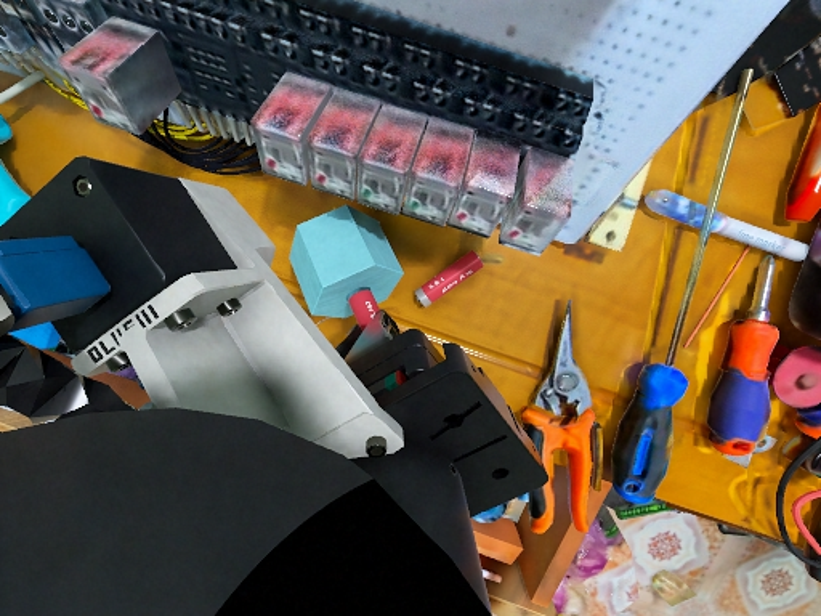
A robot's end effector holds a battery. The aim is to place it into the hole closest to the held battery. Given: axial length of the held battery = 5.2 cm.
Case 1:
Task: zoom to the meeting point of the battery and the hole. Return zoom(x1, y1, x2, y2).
zoom(290, 190, 460, 360)
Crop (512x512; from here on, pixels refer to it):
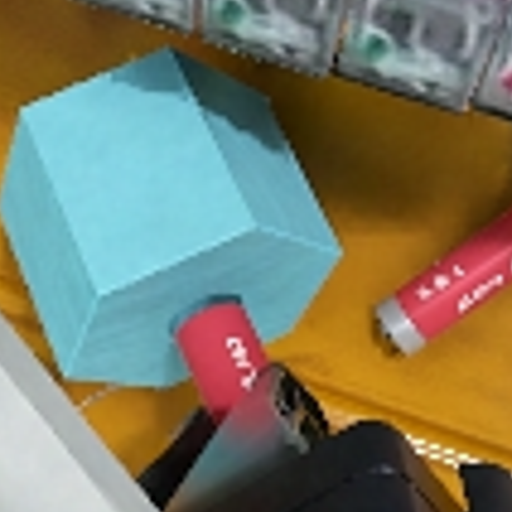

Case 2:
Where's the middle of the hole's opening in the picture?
(205, 316)

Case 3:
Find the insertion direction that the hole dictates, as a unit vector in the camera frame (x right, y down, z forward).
[-0.42, -0.84, 0.33]

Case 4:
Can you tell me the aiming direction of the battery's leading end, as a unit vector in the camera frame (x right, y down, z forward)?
[-0.43, -0.85, 0.31]

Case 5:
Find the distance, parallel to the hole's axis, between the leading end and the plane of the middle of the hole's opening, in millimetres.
5.3 mm

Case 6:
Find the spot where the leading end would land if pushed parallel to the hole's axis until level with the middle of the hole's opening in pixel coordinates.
(198, 297)

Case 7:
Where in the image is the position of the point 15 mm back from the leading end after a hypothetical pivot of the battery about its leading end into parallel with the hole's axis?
(238, 388)

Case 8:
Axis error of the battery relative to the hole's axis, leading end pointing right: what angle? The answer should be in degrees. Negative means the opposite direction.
-1

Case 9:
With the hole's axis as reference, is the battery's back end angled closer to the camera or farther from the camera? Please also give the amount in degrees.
farther, 2 degrees

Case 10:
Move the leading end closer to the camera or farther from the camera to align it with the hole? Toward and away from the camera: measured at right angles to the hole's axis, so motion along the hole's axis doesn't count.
farther
